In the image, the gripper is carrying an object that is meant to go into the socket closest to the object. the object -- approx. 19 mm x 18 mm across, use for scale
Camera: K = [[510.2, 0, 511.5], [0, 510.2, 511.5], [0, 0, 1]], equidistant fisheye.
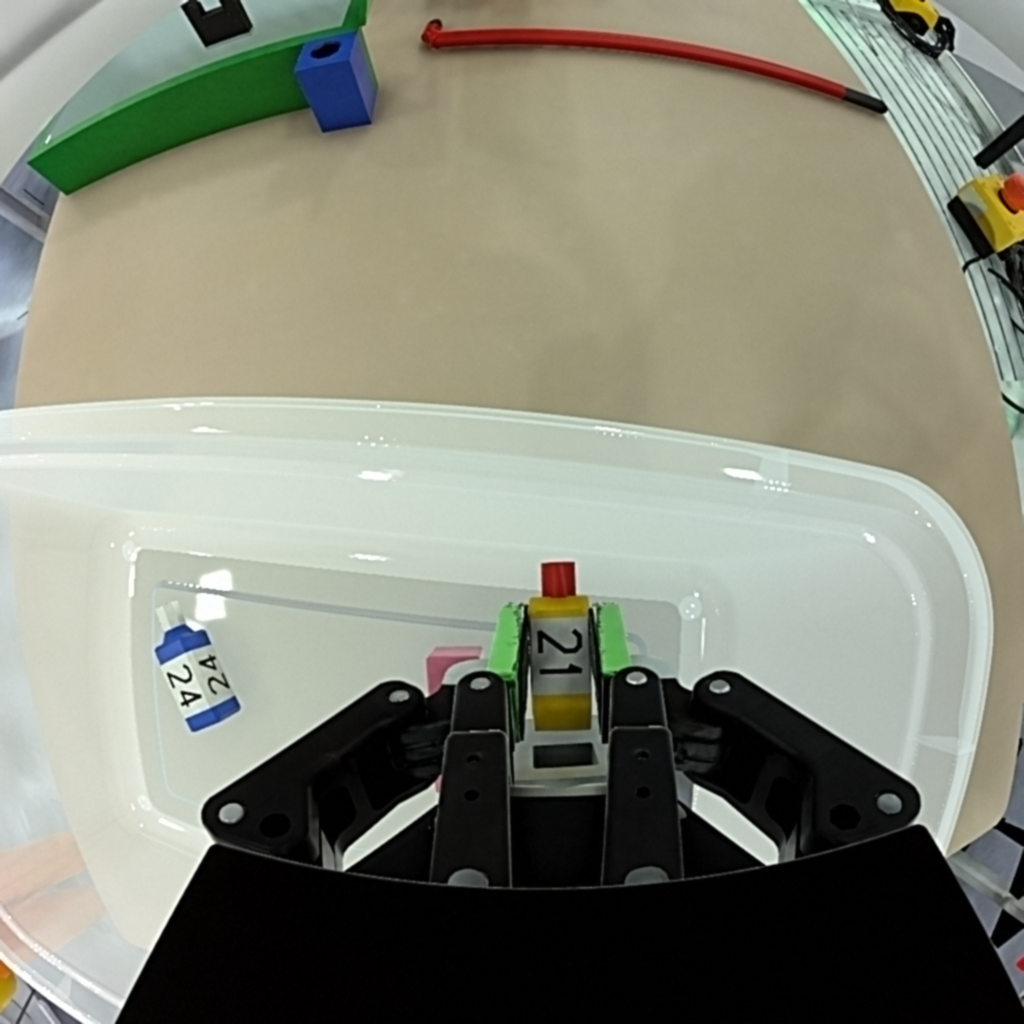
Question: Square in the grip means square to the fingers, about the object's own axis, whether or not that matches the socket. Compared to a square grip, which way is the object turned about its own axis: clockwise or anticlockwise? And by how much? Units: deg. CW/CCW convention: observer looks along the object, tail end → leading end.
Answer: 1 degree clockwise

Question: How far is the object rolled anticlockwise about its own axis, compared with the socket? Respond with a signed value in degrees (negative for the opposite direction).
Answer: -5

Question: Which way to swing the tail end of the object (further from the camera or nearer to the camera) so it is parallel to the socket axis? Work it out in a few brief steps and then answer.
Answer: If it were straight, the object would be seen about 69° from end-on
It's seen about 74° from end-on
Its tail end leans 74 - 69 = 5° further from the camera, so its leading end points nearer to the camera
Final answer: nearer

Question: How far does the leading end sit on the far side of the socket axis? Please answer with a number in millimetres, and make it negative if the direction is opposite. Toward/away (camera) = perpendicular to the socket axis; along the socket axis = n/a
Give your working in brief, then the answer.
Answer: Leading end at (562, 730), socket at (564, 755)
Gap along the axis ≈ 6.4 mm
Pushed straight in, it lands at (563, 748)
Its miss has a component of 6.9 px further from the camera
Scale that way ≈ 1.18 px/mm
Offset = 6.9 / 1.18 = 5.8 mm
Final answer: 5.8

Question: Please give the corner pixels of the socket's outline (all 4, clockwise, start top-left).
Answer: (532, 745), (592, 742), (599, 764), (533, 768)

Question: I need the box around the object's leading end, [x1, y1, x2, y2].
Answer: [533, 728, 591, 733]

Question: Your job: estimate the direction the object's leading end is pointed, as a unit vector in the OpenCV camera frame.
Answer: [0.03, 0.99, -0.15]

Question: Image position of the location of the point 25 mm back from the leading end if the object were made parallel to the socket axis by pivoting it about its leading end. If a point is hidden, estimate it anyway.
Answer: (560, 658)

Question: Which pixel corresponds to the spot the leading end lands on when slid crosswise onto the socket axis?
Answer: (564, 737)

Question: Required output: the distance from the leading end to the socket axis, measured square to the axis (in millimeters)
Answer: 5.8
